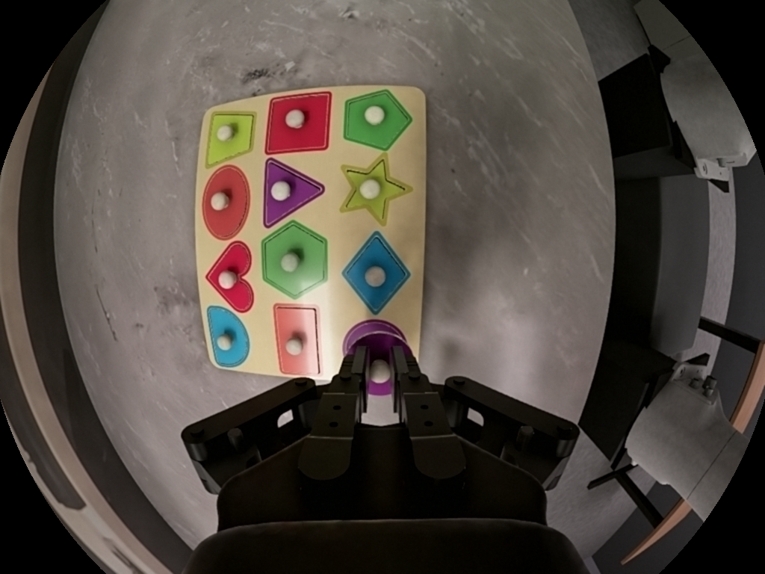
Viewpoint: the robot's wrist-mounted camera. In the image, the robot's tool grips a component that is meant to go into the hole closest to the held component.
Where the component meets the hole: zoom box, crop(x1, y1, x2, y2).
crop(290, 260, 440, 410)
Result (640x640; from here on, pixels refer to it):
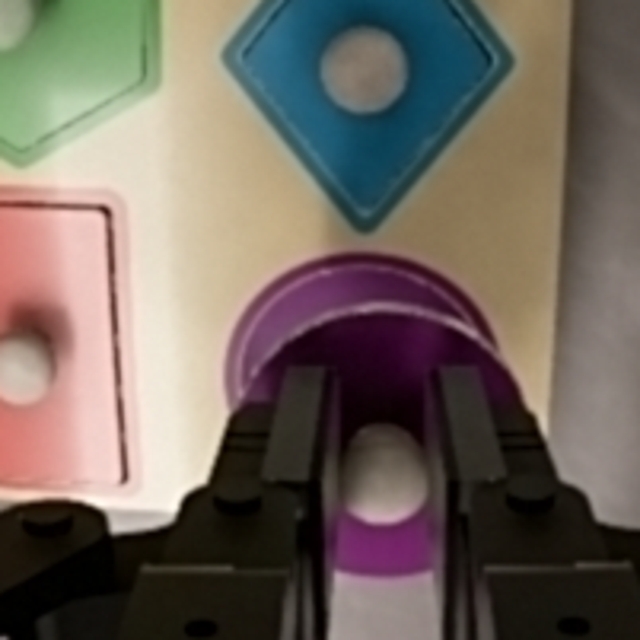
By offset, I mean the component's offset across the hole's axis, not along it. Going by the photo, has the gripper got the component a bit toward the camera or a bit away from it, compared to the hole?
A bit toward the camera, 8.1 mm.
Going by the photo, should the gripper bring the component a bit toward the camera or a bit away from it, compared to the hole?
A bit away from the camera, 8.1 mm.
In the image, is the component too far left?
No
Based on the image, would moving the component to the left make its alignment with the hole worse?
No
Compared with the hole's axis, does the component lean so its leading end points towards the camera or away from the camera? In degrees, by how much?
2° away
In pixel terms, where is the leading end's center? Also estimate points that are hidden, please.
[383, 442]
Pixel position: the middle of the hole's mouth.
[363, 384]
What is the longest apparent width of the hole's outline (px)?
245
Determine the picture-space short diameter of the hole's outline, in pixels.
220
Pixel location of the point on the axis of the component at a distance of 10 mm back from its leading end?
[382, 473]
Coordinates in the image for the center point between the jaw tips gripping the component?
[382, 454]
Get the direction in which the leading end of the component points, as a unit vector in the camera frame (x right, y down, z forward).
[0.00, -0.16, 0.99]
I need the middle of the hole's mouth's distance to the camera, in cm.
20.6 cm
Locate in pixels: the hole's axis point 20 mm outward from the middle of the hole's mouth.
[359, 436]
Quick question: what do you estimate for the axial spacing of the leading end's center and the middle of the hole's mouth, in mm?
37.2
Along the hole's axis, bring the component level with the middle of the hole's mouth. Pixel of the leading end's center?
[385, 343]
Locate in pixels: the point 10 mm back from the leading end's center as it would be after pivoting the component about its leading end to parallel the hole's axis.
[382, 475]
